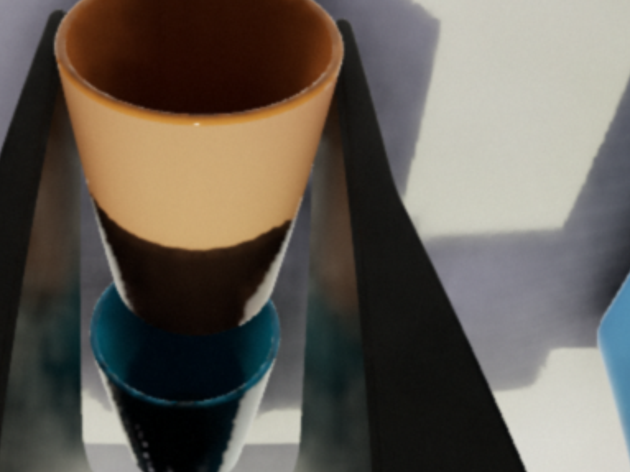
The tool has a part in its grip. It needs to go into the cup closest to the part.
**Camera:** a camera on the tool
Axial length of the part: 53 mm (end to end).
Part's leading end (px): (194, 272)
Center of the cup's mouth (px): (184, 325)
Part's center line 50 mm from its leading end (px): (199, 46)
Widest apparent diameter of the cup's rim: 177 px
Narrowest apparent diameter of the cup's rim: 141 px
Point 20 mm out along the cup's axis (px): (184, 263)
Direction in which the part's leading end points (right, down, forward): [-0.04, 0.74, 0.67]
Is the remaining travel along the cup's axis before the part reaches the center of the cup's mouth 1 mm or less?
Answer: No
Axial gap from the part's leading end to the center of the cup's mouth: 22 mm
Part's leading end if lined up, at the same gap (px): (184, 257)
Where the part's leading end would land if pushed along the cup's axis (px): (193, 340)
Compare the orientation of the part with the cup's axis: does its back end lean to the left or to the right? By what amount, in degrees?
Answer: 0°
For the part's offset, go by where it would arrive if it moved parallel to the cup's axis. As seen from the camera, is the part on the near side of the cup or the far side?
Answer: near
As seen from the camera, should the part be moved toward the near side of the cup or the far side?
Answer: far
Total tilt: 1°
